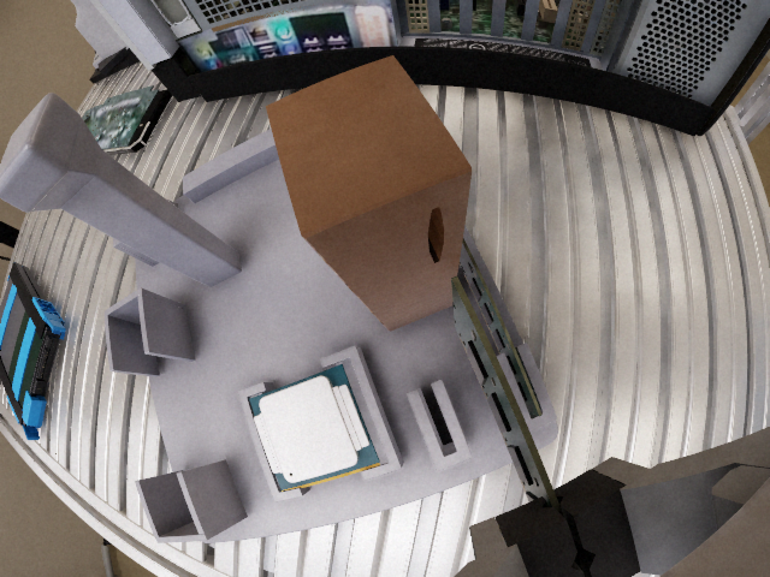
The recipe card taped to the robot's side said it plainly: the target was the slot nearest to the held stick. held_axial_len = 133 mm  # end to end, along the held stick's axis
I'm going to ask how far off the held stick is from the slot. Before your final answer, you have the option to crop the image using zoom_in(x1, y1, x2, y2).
zoom_in(230, 97, 710, 577)
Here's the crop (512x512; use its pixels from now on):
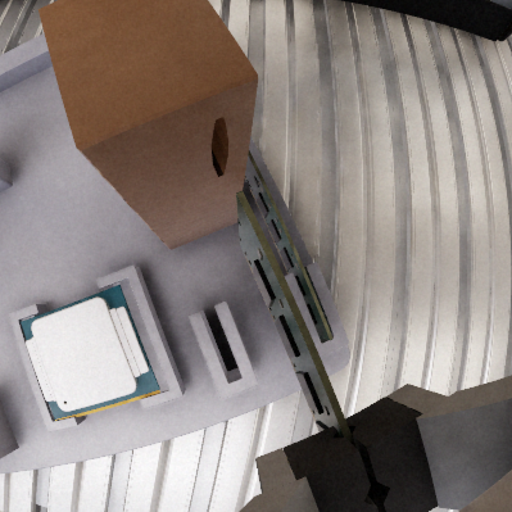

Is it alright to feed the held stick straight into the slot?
Not yet. Swing the held stick's back end 9° away from the camera, pivoting on its leading end. Shift the held stick 2 mm right and 2 mm toward the camera. Then slide it straight in.
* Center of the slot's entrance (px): (220, 152)
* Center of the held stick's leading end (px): (240, 222)
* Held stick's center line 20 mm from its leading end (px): (279, 306)
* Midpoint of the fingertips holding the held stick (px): (342, 454)
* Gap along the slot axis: 16 mm
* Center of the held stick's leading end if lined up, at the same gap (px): (250, 216)
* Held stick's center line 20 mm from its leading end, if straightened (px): (277, 308)
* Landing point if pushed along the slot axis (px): (212, 159)
